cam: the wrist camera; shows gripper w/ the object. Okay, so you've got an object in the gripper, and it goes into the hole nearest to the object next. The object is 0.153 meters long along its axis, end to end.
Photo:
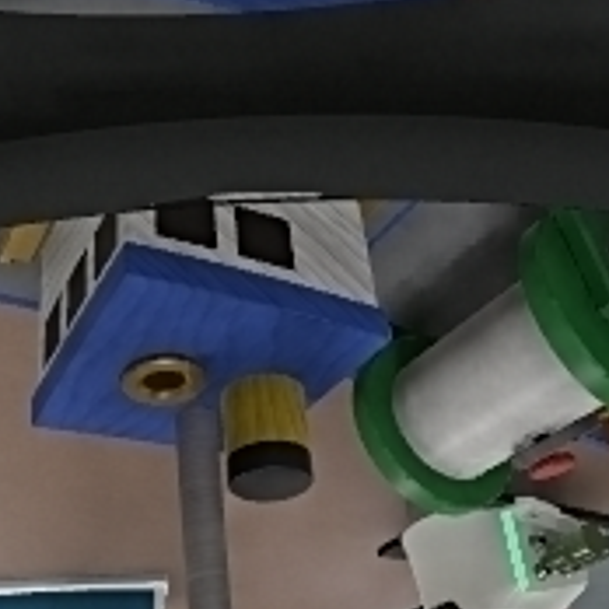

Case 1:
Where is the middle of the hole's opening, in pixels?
(164, 384)

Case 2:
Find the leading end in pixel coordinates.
(194, 406)

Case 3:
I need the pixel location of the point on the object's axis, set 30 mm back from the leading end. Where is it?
(205, 557)

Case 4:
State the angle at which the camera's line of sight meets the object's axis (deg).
67°

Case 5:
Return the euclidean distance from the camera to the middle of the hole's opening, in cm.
17.5 cm

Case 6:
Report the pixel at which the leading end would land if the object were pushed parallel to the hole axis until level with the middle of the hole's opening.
(193, 383)

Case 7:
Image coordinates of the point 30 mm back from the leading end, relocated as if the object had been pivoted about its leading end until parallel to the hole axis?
(204, 552)
